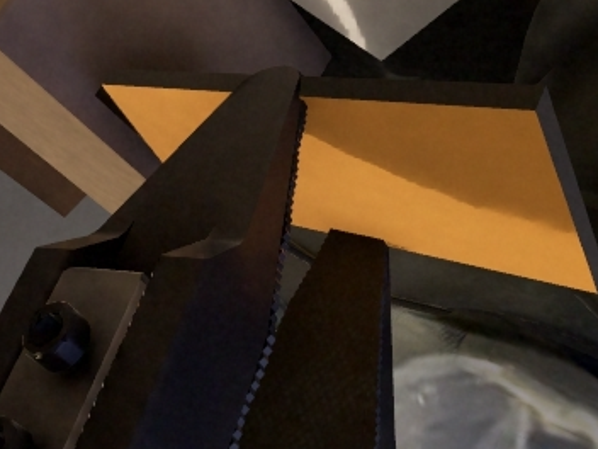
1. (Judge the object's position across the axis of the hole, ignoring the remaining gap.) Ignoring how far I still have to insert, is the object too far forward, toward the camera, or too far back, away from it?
It's too far forward.
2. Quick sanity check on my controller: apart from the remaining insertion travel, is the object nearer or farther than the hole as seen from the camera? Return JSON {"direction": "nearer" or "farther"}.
{"direction": "nearer"}
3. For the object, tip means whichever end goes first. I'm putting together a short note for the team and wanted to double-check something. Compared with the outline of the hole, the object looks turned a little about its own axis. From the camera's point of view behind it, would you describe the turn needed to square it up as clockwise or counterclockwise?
Counterclockwise
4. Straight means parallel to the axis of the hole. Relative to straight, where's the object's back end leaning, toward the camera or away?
It's leaning away from the camera.
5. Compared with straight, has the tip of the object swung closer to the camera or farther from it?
closer
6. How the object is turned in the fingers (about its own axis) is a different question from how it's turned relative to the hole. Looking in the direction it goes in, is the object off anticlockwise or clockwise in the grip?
anticlockwise
